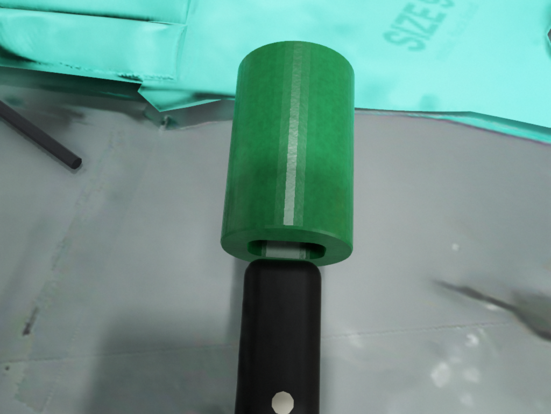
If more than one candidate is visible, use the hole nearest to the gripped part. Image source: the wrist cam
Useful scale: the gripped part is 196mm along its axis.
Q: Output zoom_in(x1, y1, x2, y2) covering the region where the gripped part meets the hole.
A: zoom_in(190, 180, 380, 370)
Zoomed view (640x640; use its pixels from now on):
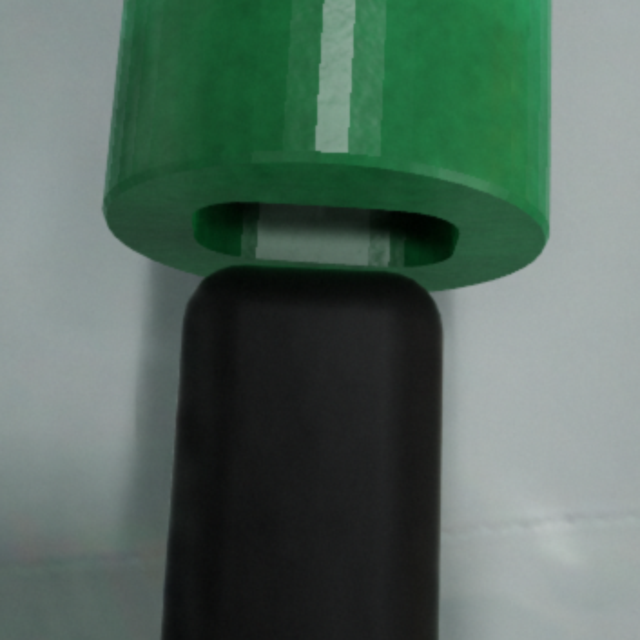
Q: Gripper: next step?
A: It's lined up and straight, so push it straight in.
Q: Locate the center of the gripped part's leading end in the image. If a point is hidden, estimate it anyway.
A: [314, 278]
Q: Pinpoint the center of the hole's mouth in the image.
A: [324, 236]
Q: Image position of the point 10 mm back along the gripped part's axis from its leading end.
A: [308, 427]
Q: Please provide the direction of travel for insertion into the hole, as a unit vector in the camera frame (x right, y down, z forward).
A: [0.06, -0.93, 0.37]
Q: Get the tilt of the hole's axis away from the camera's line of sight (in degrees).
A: 73
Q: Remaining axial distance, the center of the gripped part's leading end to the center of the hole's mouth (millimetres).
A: 3.0 mm
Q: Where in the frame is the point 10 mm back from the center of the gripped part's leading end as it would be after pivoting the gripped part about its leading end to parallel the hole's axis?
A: [306, 428]
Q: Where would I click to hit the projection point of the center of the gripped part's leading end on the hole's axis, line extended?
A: [322, 278]
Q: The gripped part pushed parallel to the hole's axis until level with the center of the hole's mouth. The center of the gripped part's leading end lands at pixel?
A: [317, 235]
